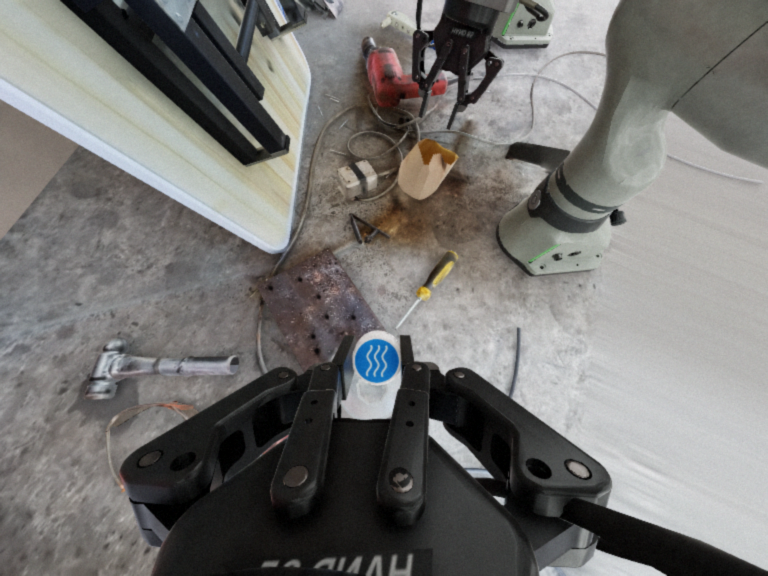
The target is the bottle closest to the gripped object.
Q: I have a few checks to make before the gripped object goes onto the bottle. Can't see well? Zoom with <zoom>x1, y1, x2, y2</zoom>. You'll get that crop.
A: <zoom>320, 280, 460, 420</zoom>
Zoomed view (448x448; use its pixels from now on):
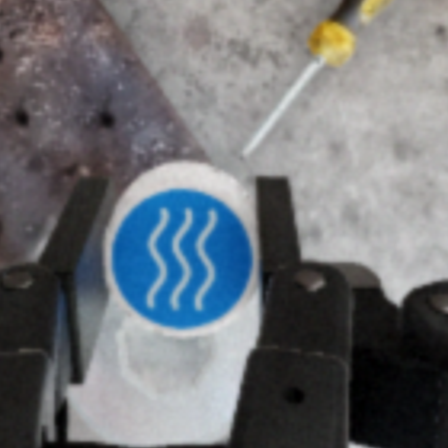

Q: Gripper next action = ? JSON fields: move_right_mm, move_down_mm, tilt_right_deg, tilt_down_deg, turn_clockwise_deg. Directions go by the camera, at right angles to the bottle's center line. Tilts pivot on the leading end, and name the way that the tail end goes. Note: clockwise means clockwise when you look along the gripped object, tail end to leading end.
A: {"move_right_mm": -3.3, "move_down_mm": 23.2, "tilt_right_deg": 5, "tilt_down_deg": -19, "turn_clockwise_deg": 0}

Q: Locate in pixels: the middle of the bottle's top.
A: [166, 345]

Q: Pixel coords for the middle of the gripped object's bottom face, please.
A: [185, 238]

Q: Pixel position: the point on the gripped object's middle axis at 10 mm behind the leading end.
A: [182, 252]

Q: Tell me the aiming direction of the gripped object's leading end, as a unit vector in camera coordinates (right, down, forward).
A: [0.04, -0.01, 1.00]

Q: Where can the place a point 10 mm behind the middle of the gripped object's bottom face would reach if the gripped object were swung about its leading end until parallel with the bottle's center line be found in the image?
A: [187, 234]

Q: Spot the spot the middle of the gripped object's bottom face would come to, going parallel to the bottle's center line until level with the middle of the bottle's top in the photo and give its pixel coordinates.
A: [180, 250]
